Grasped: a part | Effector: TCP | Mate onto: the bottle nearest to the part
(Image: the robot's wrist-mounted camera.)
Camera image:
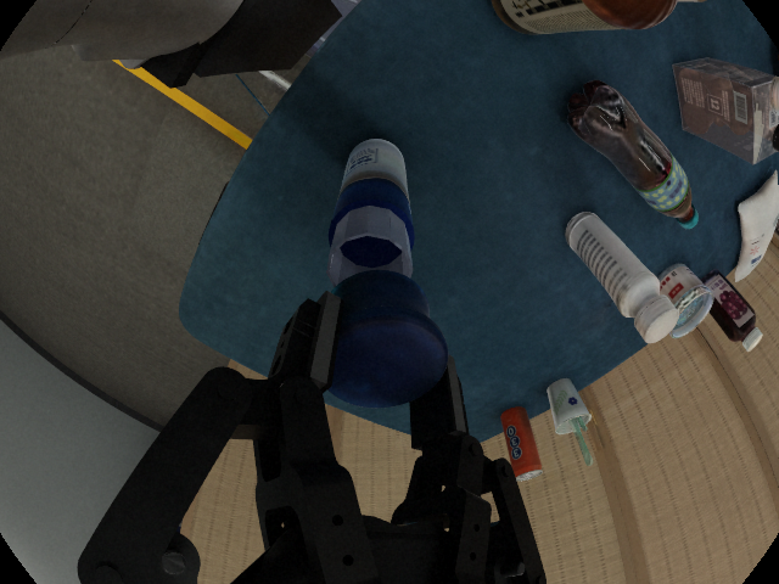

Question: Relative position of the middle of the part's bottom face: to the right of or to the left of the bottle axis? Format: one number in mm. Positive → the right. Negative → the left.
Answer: +4
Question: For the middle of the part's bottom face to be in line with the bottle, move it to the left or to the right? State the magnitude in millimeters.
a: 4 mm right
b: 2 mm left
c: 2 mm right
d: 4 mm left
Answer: d
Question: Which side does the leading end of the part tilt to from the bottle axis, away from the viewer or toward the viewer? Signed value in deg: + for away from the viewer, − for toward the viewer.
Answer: +7.8
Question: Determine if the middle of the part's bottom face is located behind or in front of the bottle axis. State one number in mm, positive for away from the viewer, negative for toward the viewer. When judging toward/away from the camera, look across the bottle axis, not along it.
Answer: +11
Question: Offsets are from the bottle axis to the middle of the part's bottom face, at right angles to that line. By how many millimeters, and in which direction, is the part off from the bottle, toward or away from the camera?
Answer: 11 mm away from the camera
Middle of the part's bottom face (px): [376, 316]
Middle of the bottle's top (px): [369, 271]
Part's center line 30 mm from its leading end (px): [383, 365]
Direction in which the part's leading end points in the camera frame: [-0.12, -0.53, 0.84]
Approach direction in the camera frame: [-0.02, -0.64, 0.77]
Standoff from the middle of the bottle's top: 18 mm
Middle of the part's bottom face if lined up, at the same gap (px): [368, 296]
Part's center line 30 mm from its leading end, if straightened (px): [375, 372]
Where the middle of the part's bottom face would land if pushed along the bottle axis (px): [376, 290]
